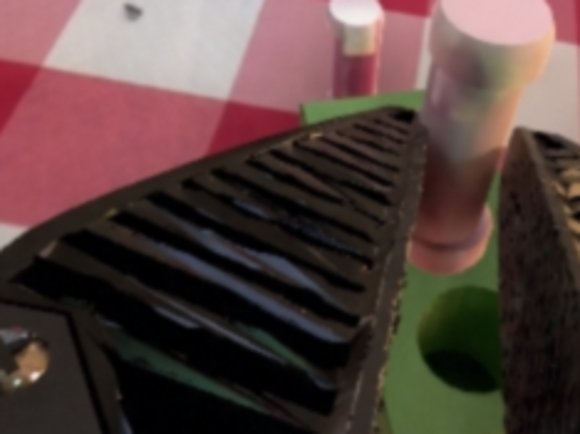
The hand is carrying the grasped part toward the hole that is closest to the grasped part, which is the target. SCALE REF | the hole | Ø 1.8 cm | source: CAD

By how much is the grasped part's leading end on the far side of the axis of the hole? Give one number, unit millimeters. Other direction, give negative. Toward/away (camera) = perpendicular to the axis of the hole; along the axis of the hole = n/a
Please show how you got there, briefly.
Bottom at [439, 240], hole at [475, 337]
Gap along the axis ≈ 19.0 mm
Pushed straight in, it lands at [420, 307]
Its miss has a component of 9.6 px farther from the camera
Scale that way ≈ 5.79 px/mm
Offset = 9.6 / 5.79 = 1.7 mm
So: +1.7
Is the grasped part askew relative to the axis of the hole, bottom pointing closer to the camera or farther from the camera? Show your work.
If it were straight, the grasped part would be seen about 34° from end-on
It's seen about 37° from end-on
Its top leans 37 - 34 = 3° farther from the camera, so its bottom points closer to the camera
So: closer
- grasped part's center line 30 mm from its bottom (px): [481, 77]
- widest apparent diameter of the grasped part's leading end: 92 px
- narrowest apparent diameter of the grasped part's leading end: 72 px
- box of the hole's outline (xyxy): [417, 285, 532, 393]
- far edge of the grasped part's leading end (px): [452, 207]
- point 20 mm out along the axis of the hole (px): [503, 270]
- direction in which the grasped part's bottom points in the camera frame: [-0.17, 0.67, 0.73]
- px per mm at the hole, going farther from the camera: 5.9
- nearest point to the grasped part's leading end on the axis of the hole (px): [502, 274]
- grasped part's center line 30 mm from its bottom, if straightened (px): [482, 89]
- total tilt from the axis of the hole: 3°
